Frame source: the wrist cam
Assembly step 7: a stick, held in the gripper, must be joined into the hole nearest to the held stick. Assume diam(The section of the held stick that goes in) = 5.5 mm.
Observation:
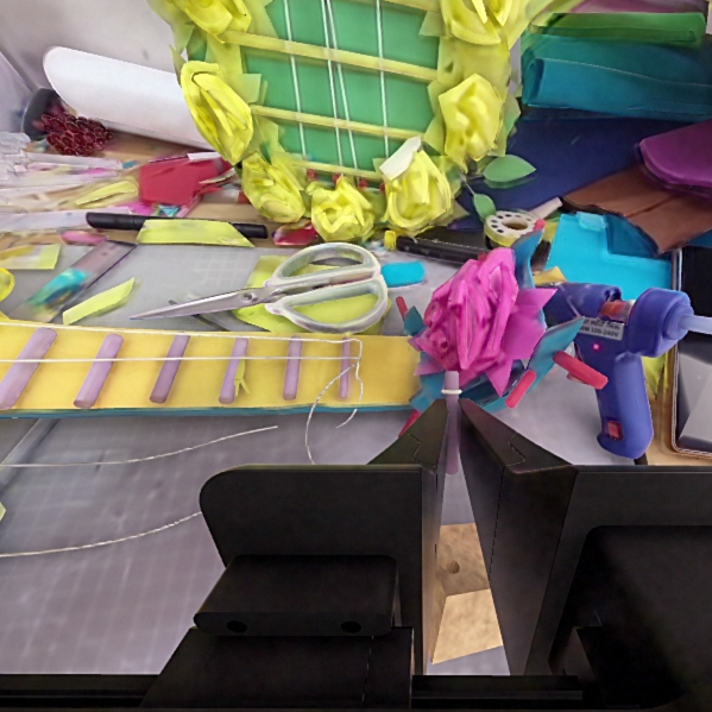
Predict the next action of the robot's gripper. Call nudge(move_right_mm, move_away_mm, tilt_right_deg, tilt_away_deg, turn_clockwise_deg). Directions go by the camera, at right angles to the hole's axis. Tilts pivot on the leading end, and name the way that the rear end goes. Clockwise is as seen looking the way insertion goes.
nudge(7.3, -4.7, 11, -4, 0)
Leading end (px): [451, 472]
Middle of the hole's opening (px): [450, 565]
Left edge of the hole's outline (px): [441, 562]
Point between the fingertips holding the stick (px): [449, 411]
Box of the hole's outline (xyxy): [441, 558, 459, 573]
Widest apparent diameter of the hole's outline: 19 px
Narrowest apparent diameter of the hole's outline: 14 px
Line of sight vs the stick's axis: 69.7°
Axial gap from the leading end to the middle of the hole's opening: 34.8 mm
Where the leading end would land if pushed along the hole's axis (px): [434, 551]
